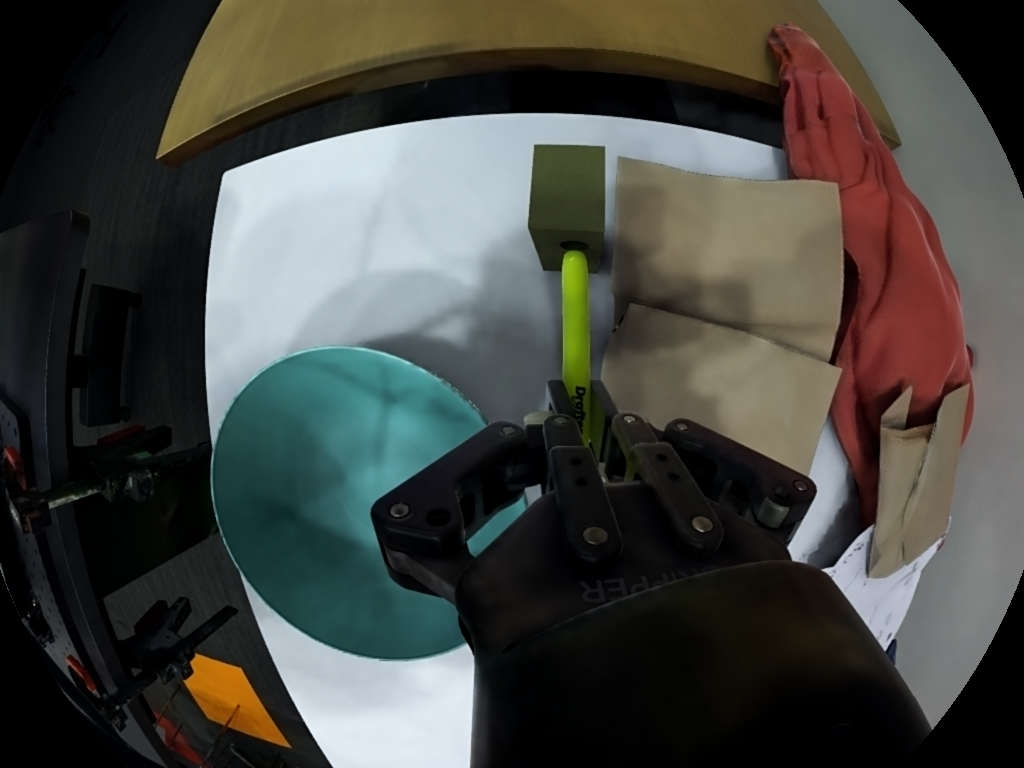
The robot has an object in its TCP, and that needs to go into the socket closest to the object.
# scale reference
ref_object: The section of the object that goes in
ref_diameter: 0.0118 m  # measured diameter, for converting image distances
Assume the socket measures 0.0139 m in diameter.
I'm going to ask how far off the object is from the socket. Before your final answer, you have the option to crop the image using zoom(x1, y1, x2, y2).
zoom(510, 200, 660, 350)
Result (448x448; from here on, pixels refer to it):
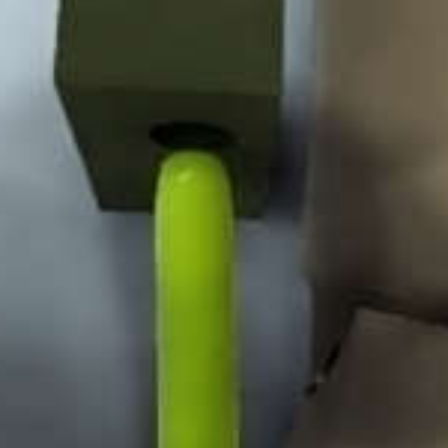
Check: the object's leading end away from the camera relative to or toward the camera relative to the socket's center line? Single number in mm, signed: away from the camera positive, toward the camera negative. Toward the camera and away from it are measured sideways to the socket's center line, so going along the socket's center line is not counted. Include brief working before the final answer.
Leading end at [192, 157], socket at [191, 137]
Gap along the axis ≈ 5.1 mm
Pushed straight in, it lands at [193, 127]
Its miss has a component of 10.2 px toward the camera
Scale that way ≈ 2.14 px/mm
Offset = 10.2 / 2.14 = 4.8 mm
=> -4.8
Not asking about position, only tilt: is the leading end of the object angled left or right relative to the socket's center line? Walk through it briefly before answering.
Leading end at [192, 157]
30 mm back along its center line: [197, 346]
If it were straight, that would be at [181, 346]
The difference has a component of 16.7 px right
At about 6.67 px/mm, that's 16.7 / 6.67 = 2.5 mm
Its back end leans asin(2.5 / 30) = 5° that way, so its leading end points left
=> left
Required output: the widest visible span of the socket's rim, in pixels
87 px
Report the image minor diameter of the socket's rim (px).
29 px
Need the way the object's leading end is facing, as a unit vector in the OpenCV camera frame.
[0.00, -1.00, 0.00]
